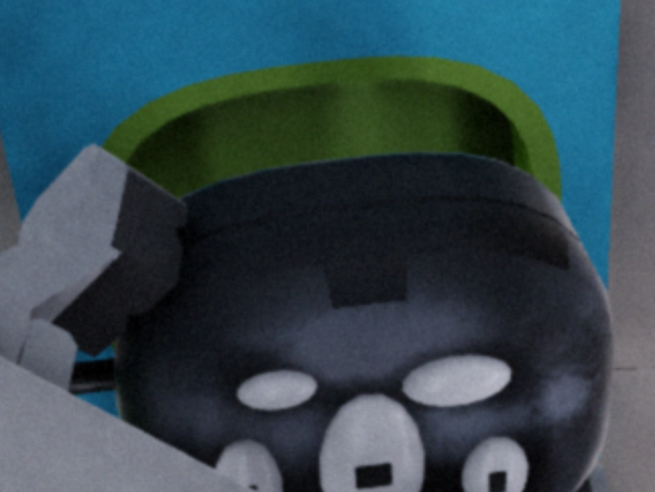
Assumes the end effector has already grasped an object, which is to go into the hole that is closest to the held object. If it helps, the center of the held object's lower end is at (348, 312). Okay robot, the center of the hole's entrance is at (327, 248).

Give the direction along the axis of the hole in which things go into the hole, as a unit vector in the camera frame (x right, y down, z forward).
[-0.09, -0.49, 0.87]

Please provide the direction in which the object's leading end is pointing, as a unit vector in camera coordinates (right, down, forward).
[-0.10, -0.55, 0.83]

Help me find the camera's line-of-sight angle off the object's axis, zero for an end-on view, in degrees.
38

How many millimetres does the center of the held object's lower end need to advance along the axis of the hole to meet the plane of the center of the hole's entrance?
20.7 mm

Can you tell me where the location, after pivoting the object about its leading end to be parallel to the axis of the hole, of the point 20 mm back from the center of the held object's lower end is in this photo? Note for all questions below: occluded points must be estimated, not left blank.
(368, 394)

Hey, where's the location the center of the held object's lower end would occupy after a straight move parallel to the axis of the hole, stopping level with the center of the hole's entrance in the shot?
(332, 242)

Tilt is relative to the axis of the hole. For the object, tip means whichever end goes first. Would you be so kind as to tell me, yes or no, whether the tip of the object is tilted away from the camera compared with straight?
No

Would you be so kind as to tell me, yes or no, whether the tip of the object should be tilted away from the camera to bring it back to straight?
Yes

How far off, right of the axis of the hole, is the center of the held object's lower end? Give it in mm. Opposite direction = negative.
1.0

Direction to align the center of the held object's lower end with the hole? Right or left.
left
